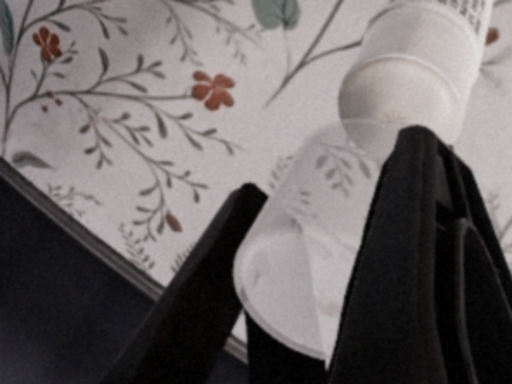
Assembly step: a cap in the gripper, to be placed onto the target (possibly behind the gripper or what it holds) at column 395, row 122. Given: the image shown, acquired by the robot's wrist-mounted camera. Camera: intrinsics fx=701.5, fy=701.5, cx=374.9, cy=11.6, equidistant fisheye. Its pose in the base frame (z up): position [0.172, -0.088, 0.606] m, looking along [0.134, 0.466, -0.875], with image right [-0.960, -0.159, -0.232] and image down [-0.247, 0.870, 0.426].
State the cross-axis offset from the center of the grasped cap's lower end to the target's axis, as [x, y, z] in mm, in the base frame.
[0.2, 0.2, 0.0]
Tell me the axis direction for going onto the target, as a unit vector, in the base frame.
[0.00, 0.00, -1.00]
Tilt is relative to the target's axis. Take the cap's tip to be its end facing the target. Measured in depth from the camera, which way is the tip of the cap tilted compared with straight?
Away from the camera
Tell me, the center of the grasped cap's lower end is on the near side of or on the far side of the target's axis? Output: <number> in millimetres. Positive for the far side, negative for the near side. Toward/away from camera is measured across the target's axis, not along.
-0.2
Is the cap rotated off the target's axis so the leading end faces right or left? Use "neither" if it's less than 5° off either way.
neither
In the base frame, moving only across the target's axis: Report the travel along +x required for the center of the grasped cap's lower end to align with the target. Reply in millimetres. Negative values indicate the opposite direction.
+0.2
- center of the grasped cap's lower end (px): x=370, y=189
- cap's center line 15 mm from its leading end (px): x=343, y=252
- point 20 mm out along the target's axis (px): x=367, y=193
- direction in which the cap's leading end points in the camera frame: [0.24, -0.37, 0.90]
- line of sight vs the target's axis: 36.6°
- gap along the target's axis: 19.1 mm
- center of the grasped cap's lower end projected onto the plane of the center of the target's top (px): x=396, y=121
